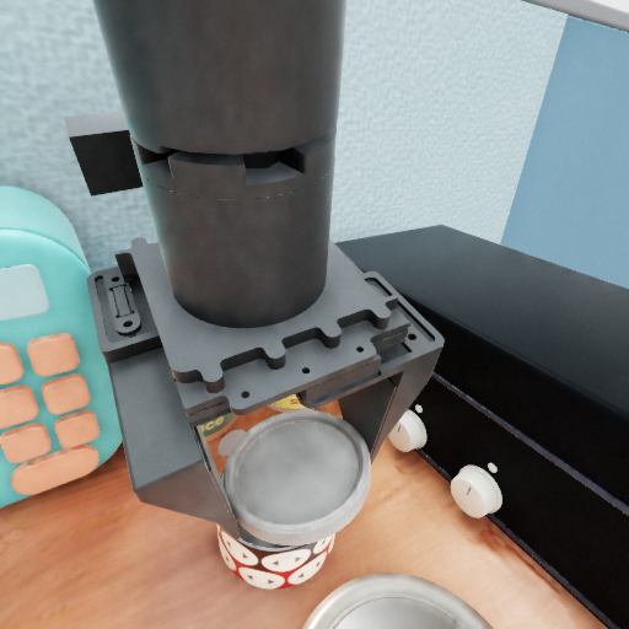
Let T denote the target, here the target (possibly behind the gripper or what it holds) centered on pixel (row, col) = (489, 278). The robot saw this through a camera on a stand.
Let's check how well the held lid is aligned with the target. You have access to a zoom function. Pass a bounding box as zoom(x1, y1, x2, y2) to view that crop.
zoom(120, 329, 420, 629)
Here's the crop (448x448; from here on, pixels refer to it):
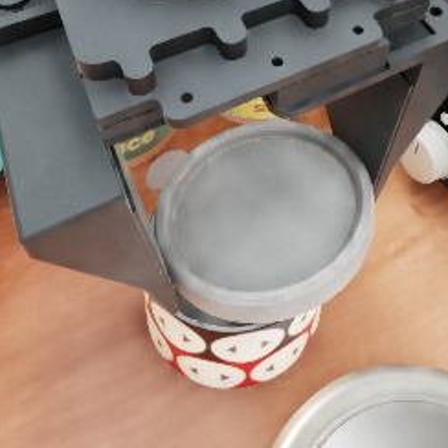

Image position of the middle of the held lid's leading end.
[266, 217]

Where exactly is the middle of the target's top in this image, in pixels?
[235, 239]

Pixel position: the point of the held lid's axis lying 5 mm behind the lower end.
[264, 206]

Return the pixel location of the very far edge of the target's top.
[240, 167]

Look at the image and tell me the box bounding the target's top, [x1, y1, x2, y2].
[141, 168, 328, 334]

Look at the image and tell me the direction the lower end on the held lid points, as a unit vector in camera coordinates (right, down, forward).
[0.10, 0.86, 0.49]

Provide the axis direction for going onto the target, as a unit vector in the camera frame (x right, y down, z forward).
[-0.06, 0.87, 0.49]

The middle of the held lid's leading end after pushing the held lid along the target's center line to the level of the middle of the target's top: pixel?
[264, 259]

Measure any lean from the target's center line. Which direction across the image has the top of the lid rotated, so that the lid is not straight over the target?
Left

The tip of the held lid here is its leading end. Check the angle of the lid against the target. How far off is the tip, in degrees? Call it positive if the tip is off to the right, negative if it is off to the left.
+9°

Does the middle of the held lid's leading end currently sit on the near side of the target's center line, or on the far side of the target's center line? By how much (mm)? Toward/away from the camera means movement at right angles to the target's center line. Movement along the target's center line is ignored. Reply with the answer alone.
near side, 7.5 mm

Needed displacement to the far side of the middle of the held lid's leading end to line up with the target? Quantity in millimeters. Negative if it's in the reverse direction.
+7.5
